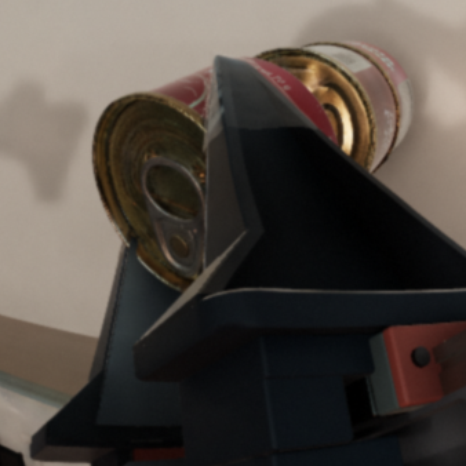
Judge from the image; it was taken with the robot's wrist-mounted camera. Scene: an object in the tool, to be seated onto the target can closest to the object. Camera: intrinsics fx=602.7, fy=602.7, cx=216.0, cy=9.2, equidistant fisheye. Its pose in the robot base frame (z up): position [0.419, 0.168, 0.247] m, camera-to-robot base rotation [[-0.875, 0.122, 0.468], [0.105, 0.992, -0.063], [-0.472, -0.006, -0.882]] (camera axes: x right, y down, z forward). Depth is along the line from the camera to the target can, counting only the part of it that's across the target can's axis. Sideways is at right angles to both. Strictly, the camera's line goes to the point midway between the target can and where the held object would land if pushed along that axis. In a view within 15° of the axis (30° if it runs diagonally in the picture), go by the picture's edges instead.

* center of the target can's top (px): (290, 134)
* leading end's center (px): (263, 145)
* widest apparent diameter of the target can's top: 174 px
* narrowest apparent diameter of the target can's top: 159 px
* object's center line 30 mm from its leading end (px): (191, 190)
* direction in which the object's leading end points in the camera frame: [0.65, -0.20, 0.73]
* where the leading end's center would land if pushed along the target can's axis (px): (289, 133)

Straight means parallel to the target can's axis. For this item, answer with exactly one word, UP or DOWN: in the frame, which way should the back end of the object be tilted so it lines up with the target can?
UP

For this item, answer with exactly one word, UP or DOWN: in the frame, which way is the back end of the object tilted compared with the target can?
DOWN

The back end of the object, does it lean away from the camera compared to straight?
Yes

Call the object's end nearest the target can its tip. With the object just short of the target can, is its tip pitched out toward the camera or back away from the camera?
Out toward the camera

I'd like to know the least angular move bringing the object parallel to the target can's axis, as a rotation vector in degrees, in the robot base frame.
[10, -14, 0]

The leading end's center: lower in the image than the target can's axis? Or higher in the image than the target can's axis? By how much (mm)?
higher, 1 mm
